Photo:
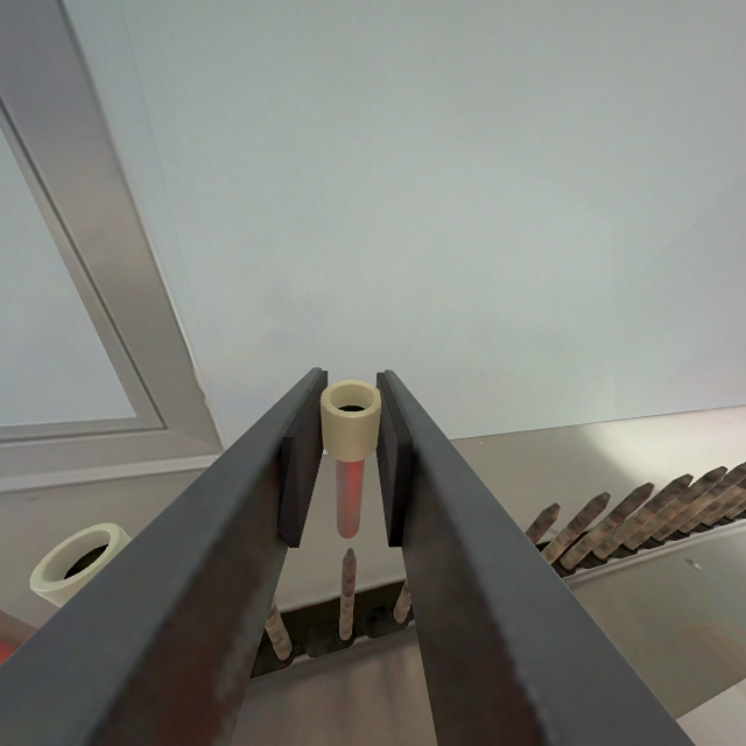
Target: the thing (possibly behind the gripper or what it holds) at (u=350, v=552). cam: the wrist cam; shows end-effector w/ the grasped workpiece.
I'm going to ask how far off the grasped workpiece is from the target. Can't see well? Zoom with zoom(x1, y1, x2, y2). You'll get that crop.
zoom(280, 460, 400, 580)
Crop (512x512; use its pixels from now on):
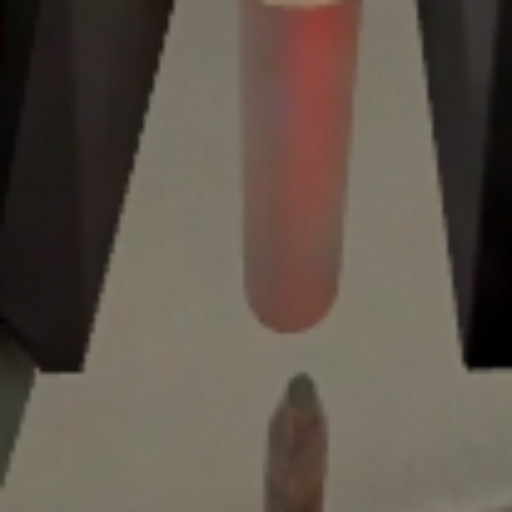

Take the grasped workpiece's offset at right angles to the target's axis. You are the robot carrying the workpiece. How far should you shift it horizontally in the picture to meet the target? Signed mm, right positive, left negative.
+1.9 mm

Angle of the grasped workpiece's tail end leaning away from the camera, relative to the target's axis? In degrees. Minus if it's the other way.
-2

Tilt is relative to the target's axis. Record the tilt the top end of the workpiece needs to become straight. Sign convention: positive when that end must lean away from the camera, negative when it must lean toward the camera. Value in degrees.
2°

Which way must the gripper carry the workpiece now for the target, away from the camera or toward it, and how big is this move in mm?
Toward the camera, 2.9 mm.

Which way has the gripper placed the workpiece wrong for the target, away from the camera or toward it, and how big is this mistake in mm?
Away from the camera, 2.9 mm.

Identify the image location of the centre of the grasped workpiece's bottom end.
(292, 278)

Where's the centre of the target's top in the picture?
(300, 391)

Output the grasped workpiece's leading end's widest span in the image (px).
106

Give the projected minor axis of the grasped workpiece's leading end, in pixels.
94

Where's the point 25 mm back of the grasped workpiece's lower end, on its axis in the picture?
(295, 165)

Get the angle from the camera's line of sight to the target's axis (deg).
22

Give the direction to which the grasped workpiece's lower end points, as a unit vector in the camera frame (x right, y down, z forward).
[-0.07, 0.86, 0.50]

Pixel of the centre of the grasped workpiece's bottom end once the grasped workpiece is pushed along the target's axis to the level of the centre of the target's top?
(288, 366)
